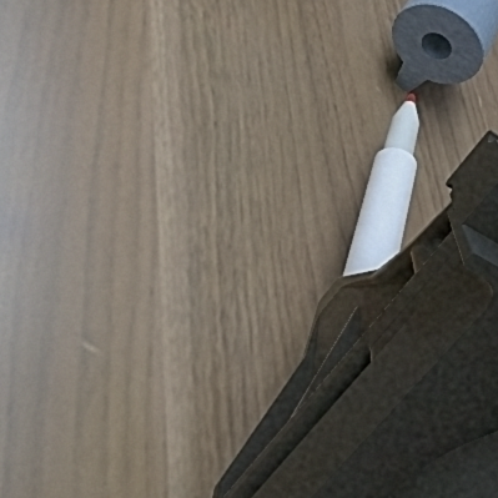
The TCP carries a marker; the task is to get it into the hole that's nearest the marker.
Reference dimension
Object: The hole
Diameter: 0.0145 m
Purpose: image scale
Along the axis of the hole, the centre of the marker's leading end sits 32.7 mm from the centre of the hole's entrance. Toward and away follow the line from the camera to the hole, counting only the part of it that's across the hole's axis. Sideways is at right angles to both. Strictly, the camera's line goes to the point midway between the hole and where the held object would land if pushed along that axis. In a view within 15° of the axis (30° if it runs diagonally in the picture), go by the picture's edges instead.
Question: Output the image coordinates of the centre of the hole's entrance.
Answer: (436, 46)
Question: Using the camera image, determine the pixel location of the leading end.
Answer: (412, 94)
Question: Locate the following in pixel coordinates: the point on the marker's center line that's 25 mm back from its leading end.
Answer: (402, 136)
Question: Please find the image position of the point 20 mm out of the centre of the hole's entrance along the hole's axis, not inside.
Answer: (419, 73)
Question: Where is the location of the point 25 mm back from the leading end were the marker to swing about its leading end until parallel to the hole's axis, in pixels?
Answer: (387, 134)
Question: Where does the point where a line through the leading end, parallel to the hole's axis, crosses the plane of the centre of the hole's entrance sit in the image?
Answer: (439, 48)
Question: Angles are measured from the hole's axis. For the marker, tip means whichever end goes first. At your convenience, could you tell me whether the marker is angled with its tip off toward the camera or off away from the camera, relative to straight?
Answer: Away
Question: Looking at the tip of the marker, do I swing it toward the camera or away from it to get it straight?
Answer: Toward
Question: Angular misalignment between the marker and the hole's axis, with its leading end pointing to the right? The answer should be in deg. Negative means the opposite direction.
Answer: -12
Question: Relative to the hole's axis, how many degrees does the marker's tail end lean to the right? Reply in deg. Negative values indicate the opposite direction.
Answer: +12
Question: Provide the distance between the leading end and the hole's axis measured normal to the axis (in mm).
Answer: 2 mm
